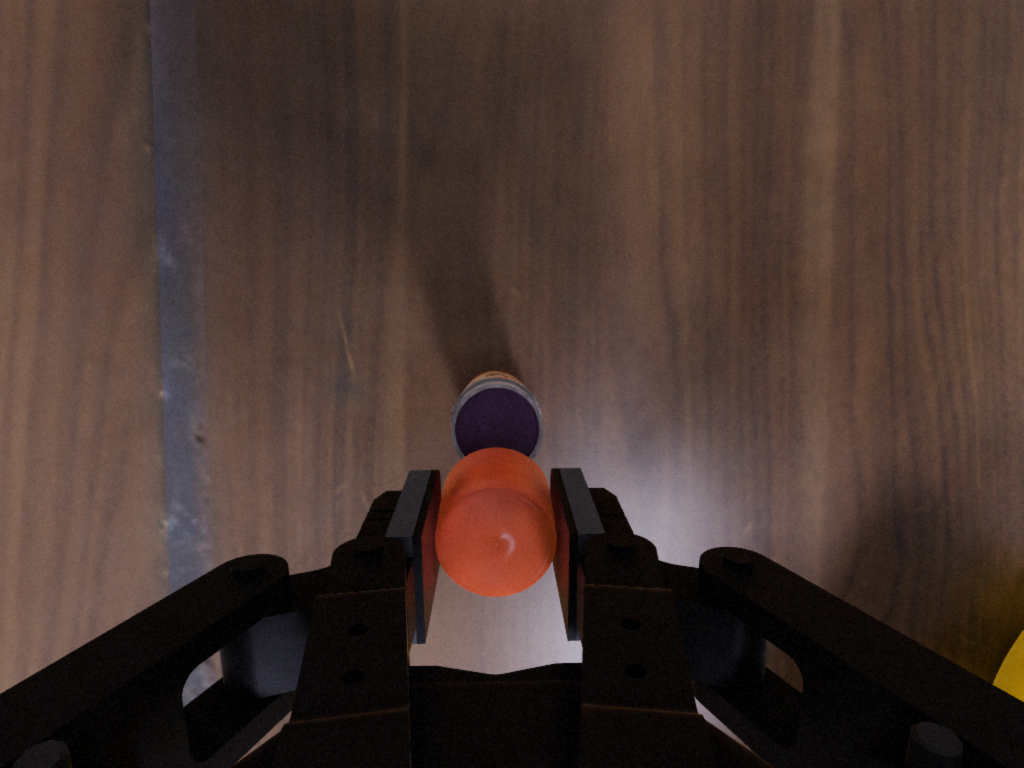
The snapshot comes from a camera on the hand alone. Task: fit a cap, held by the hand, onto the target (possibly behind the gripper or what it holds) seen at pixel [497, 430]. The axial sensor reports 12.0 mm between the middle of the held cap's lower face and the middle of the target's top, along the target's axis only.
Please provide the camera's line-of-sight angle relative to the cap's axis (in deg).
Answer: 22.4°
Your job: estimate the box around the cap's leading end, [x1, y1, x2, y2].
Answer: [441, 447, 550, 549]
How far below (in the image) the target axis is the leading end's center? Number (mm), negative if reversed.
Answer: 16
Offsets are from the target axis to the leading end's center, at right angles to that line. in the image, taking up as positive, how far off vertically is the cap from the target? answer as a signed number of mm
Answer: -16 mm
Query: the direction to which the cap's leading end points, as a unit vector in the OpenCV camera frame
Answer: [-0.02, -0.22, 0.98]
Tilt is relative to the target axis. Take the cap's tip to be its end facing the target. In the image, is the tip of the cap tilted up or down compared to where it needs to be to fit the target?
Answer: up
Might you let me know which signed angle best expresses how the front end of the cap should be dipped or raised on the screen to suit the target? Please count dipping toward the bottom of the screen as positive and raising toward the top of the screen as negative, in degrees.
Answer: +9.9°
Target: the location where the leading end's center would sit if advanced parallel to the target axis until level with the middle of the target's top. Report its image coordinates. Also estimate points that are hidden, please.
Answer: [496, 489]
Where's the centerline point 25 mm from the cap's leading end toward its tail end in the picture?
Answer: [495, 544]
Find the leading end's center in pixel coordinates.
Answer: [496, 499]
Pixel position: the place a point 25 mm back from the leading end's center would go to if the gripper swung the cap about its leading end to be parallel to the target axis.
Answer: [497, 524]
